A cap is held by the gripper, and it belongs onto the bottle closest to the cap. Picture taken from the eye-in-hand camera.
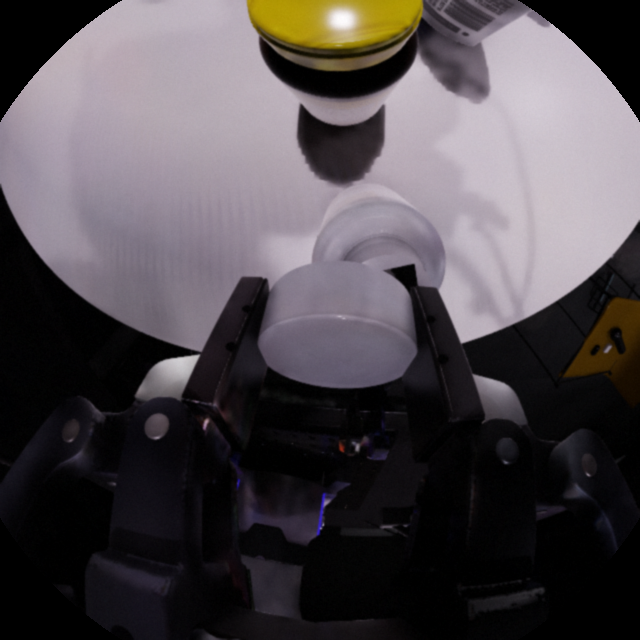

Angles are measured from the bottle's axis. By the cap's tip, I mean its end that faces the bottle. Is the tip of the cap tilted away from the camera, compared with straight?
No
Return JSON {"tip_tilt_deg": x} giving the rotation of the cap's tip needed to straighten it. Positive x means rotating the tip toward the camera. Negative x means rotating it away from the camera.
{"tip_tilt_deg": -20}
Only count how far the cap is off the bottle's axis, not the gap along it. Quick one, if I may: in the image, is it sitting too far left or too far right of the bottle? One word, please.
left
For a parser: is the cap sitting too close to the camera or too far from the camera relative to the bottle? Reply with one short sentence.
It is too close to the camera.
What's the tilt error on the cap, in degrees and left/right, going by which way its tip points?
4° right
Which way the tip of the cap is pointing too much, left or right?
It points too much to the right.
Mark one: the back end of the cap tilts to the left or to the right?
left
